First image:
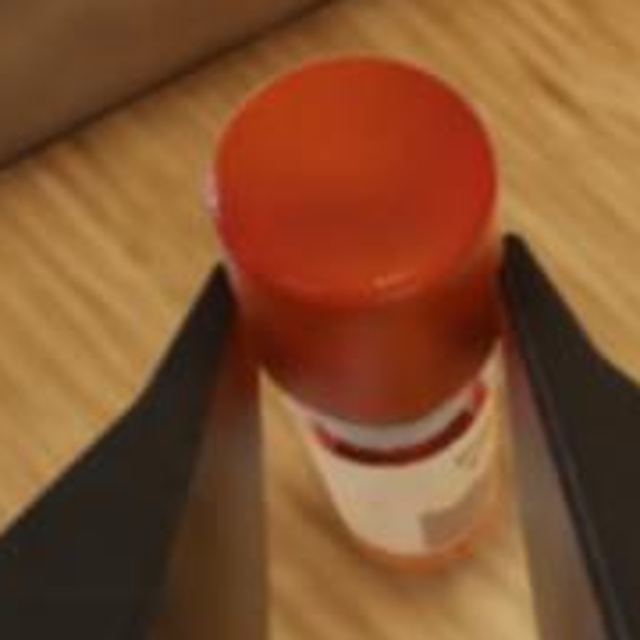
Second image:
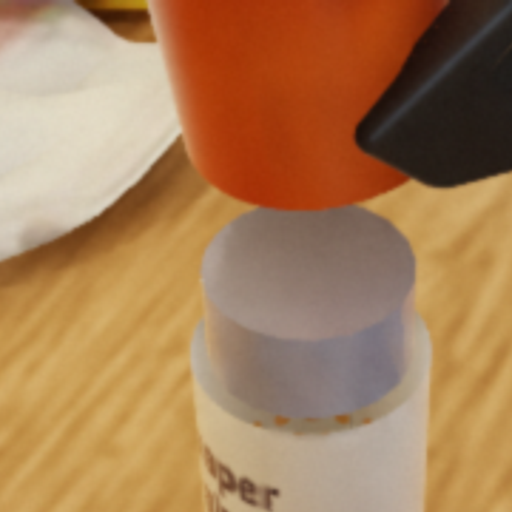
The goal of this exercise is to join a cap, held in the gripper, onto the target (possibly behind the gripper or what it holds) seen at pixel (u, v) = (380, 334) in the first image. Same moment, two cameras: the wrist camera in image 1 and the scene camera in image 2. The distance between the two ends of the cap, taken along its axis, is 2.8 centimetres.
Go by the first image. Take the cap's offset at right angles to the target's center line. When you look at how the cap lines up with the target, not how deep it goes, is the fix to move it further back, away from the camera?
Yes
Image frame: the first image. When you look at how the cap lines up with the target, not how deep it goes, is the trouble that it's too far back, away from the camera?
No
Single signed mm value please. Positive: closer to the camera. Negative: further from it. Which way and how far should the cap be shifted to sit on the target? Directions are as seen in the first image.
-2.1
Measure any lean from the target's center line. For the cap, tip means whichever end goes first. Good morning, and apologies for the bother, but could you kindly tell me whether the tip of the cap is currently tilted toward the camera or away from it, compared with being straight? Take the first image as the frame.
Toward
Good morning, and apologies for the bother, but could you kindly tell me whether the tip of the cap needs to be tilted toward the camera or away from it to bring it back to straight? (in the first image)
Away
